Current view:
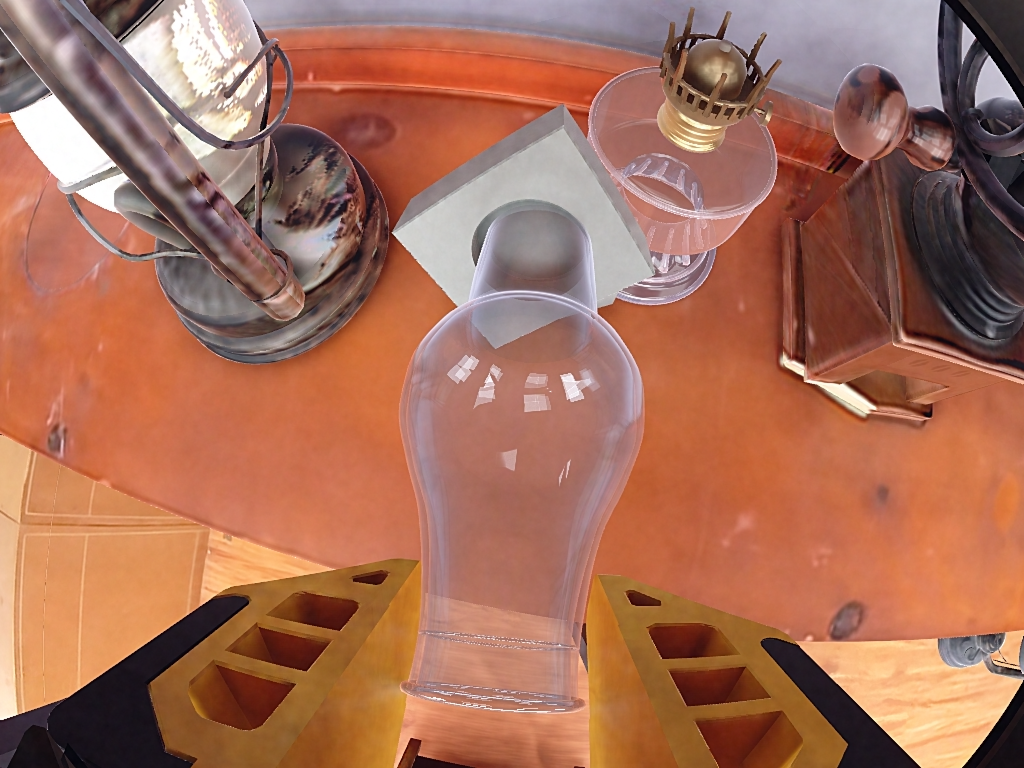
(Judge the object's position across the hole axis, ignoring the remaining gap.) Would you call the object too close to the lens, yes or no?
Yes
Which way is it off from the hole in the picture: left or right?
Right
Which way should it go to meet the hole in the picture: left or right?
Left
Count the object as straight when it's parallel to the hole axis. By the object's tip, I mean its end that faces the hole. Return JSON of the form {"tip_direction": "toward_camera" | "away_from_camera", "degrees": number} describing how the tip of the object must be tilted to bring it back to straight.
{"tip_direction": "away_from_camera", "degrees": 14}
